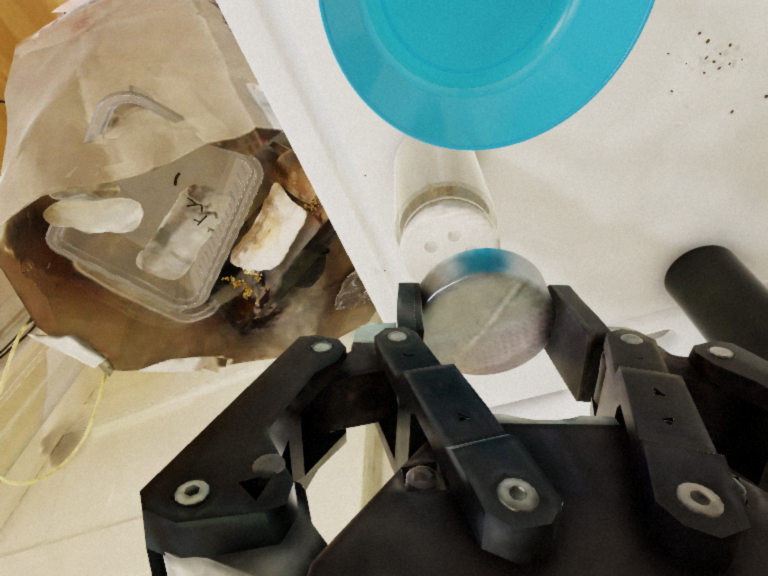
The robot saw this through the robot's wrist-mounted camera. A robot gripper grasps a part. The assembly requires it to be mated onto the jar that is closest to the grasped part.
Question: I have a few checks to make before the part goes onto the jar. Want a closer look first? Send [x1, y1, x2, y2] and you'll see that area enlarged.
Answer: [340, 160, 570, 390]
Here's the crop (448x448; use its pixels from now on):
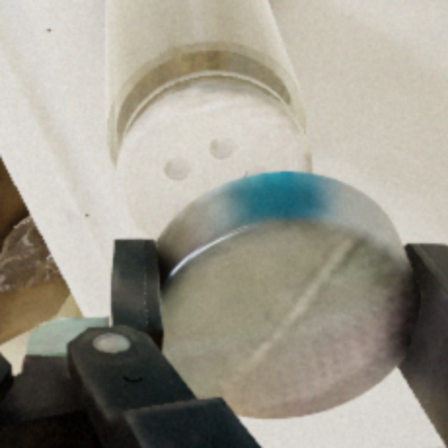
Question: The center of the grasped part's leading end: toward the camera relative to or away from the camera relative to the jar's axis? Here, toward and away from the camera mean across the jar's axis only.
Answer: Away
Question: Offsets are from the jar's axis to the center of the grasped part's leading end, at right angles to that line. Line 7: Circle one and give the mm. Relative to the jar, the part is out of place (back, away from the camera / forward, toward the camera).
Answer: Back, away from the camera, 4.3 mm
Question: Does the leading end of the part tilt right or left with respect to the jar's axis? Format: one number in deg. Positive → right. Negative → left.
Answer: +0.6
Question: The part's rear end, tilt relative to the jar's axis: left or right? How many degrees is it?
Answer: Left, 0.6 degrees
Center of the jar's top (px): (214, 184)
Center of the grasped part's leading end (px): (272, 275)
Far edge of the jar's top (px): (231, 260)
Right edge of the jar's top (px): (313, 163)
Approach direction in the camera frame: [0.01, -0.59, 0.80]
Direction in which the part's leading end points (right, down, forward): [0.02, -0.61, 0.79]
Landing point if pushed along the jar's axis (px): (253, 194)
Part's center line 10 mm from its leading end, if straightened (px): (280, 312)
